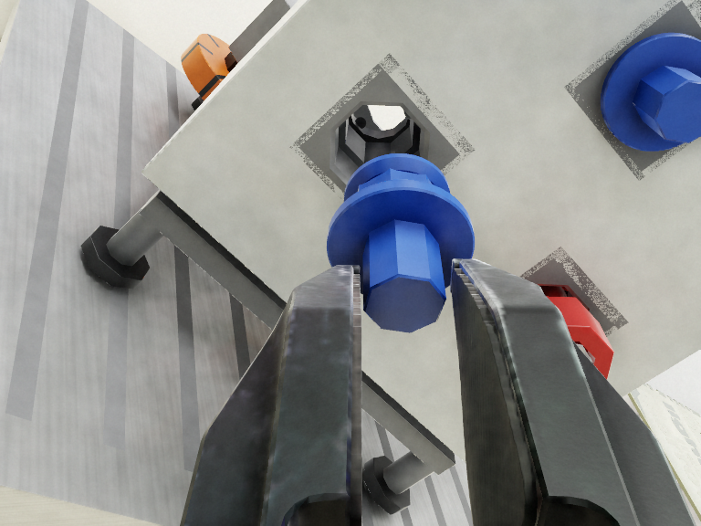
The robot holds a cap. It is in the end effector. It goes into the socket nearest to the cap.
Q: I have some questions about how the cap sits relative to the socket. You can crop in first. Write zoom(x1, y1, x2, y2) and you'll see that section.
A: zoom(260, 70, 580, 390)
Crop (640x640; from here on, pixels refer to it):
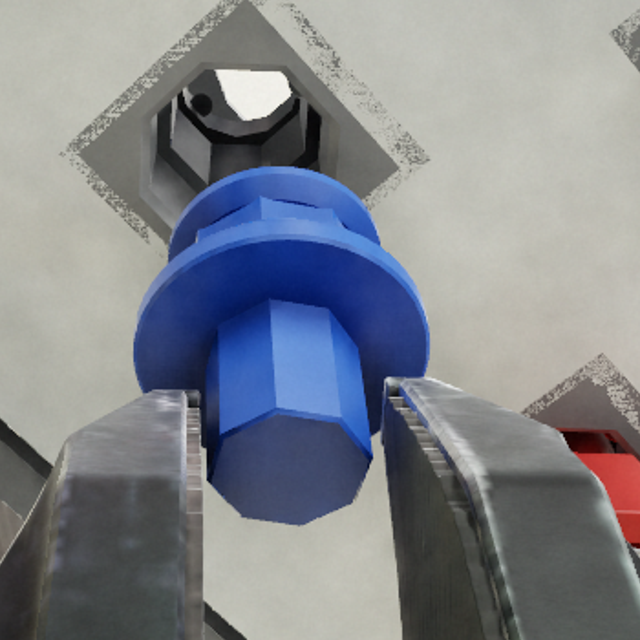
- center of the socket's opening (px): [240, 160]
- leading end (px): [272, 243]
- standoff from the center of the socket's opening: 2.9 cm
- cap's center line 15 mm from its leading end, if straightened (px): [276, 316]
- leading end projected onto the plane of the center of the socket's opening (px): [267, 141]
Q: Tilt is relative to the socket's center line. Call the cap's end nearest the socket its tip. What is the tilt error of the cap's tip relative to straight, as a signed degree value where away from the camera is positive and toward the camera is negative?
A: -13°
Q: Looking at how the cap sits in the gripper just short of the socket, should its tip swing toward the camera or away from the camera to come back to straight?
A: Its tip should swing 13° away from the camera.
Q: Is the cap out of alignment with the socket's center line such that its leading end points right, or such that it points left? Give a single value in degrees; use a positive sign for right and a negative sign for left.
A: -1
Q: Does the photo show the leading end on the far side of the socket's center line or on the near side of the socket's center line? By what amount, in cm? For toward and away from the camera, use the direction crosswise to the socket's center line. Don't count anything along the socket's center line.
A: 0.2 cm to the near side
